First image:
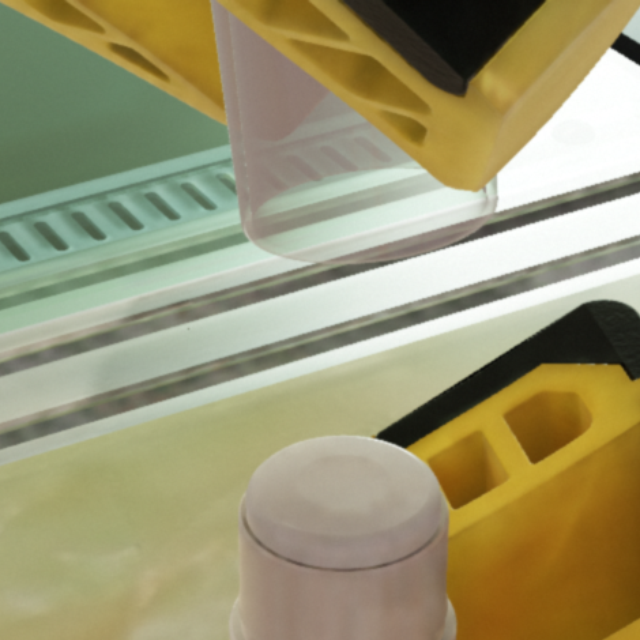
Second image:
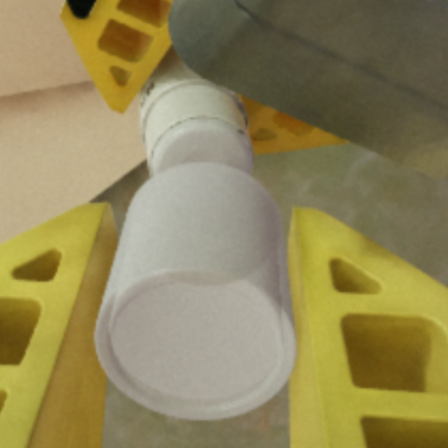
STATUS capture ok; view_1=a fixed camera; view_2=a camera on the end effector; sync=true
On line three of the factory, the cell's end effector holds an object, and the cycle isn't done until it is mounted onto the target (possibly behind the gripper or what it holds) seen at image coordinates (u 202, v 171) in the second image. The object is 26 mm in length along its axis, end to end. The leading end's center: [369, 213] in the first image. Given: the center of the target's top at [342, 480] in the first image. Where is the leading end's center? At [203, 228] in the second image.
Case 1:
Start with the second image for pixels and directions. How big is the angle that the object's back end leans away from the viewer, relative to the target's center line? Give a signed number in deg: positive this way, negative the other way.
-1
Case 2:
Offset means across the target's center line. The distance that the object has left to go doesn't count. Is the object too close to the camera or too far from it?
Too close
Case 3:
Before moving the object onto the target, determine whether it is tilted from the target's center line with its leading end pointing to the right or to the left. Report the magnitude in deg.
Right, 8 deg
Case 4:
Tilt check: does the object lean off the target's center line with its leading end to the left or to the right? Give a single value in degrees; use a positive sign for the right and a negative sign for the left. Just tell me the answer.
8
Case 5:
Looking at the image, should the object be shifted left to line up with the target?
No
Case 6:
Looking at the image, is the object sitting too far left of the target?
Yes
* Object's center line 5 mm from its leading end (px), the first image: [364, 164]
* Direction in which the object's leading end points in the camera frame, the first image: [0.11, 0.82, 0.56]
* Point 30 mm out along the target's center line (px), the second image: [217, 265]
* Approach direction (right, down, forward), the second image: [-0.04, -0.43, 0.90]
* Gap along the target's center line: 28 mm
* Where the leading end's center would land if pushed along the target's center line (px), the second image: [191, 146]
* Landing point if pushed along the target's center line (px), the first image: [369, 450]
